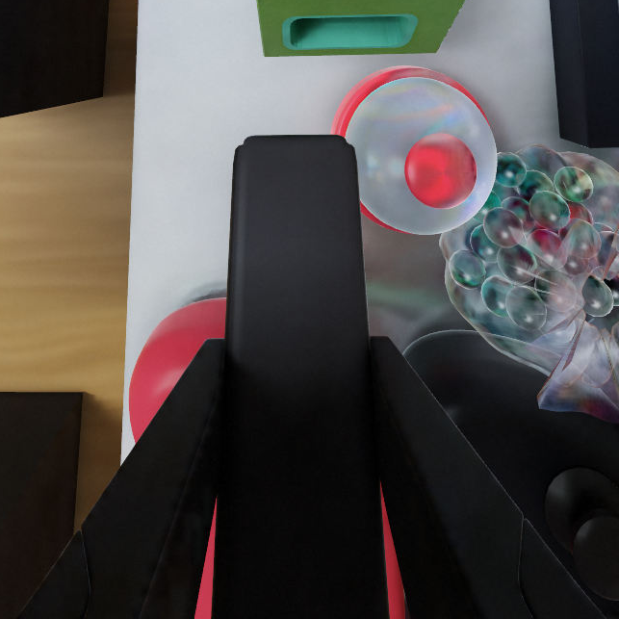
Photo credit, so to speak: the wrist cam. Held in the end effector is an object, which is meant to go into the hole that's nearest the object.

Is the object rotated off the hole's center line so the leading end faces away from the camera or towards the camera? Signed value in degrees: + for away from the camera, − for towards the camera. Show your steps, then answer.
If it were straight, the object would be seen about 72° from end-on
It's seen about 81° from end-on
Its rear end leans 81 - 72 = 9° away from the camera, so its leading end points towards the camera
=> -9
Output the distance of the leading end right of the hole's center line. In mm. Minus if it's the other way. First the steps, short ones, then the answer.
Leading end at [294, 136], hole at [348, 32]
Gap along the axis ≈ 27.6 mm
Pushed straight in, it lands at [292, 36]
Its miss has a component of 56.2 px left
Scale that way ≈ 3.67 px/mm
Offset = 56.2 / 3.67 = 15.3 mm
=> -15.3
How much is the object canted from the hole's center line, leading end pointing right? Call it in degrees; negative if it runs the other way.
1
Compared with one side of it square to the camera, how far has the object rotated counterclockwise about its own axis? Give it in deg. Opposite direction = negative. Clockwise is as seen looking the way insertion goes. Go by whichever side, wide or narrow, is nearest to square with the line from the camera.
-1
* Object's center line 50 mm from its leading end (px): [297, 413]
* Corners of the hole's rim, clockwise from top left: [289, 18], [412, 15], [400, 45], [290, 48]
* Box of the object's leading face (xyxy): [243, 132, 347, 140]
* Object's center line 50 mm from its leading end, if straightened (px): [301, 426]
